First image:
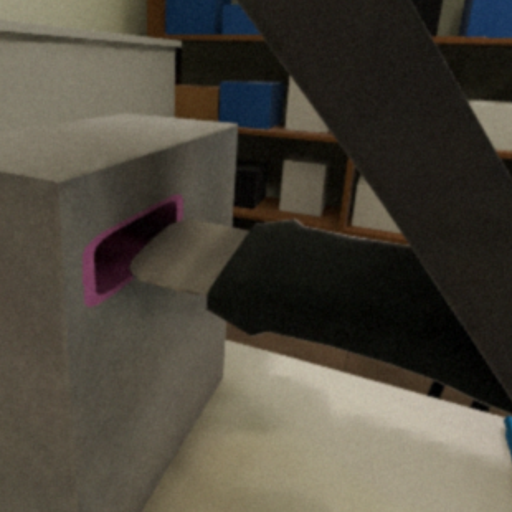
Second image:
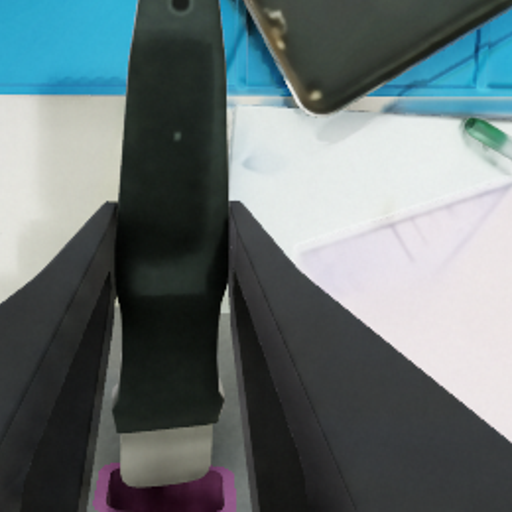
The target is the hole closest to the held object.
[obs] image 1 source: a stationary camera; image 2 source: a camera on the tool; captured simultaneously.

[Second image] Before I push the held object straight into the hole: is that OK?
No. Turn the held object 8.0 degrees clockwise, as seen from its rear end. Then guide it straight in.
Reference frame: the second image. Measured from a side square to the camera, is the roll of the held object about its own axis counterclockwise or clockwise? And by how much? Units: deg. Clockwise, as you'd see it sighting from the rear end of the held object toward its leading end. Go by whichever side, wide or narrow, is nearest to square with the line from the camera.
counterclockwise, 6.2 degrees
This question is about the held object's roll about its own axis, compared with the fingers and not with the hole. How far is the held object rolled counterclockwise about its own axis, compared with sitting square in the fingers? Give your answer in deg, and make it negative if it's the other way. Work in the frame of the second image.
6.2
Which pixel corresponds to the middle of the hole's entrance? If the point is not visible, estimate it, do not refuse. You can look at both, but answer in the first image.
[141, 242]
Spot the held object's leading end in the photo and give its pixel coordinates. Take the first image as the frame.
[150, 242]
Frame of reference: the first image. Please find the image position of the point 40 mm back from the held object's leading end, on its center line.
[387, 295]
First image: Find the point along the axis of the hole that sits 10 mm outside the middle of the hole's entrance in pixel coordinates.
[191, 253]
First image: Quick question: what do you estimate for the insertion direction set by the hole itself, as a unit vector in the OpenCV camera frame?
[-0.91, -0.15, 0.39]
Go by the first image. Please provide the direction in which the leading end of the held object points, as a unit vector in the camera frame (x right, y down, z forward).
[-0.91, -0.16, 0.38]
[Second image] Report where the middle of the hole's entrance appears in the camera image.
[166, 489]
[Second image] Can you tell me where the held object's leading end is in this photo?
[165, 484]
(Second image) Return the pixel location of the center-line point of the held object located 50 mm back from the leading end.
[171, 285]
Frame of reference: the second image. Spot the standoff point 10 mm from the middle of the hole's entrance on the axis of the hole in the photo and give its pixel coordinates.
[167, 451]
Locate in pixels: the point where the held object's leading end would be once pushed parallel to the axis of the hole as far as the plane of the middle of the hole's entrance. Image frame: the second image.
[165, 490]
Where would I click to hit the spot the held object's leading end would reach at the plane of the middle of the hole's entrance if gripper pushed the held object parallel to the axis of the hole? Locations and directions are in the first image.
[141, 240]
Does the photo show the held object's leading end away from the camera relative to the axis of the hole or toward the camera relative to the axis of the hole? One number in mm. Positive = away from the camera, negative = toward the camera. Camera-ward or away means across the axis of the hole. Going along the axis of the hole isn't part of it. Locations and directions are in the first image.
-0.1
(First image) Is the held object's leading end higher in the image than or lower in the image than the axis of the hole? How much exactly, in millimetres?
higher, 0.4 mm
